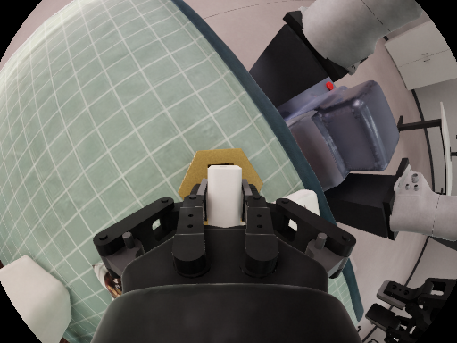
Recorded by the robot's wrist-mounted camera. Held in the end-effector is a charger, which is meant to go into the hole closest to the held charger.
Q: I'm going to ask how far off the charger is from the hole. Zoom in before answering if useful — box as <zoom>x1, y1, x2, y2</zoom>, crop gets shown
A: <zoom>180, 110, 280, 210</zoom>
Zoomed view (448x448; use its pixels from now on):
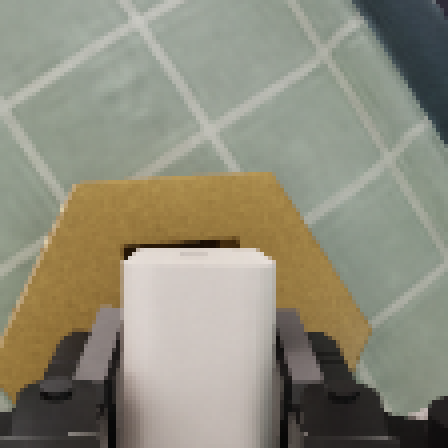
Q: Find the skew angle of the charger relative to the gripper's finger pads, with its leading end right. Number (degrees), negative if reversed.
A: 0
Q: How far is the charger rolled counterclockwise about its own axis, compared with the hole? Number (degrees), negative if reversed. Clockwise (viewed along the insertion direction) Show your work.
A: Across its leading end, its midline runs from (149, 355) to (246, 356)
Matched to the hole, that would run from (149, 359) to (246, 353)
So it's rolled about 4° clockwise
So: -4
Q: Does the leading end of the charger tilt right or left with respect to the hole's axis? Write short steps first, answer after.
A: Leading end at (198, 356)
50 mm back along its center line: (197, 414)
If it were straight, that would be at (261, 394)
The difference has a component of 61.7 px left
At about 5.91 px/mm, that's 61.7 / 5.91 = 10.4 mm
Its tail end leans asin(10.4 / 50) = 12° that way, so its leading end points right
So: Right
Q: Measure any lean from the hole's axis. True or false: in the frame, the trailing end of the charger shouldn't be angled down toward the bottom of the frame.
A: True
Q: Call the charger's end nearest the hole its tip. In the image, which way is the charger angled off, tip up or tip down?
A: Tip up
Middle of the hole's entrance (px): (189, 350)
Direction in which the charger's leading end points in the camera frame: [-0.02, -0.09, 1.00]
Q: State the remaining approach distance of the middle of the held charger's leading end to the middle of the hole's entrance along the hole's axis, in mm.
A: Can't tell exactly when looking along the axis: roughly 0 to 12 mm. A look from the side would help.
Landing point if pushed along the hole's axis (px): (189, 351)
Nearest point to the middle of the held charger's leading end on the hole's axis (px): (197, 355)
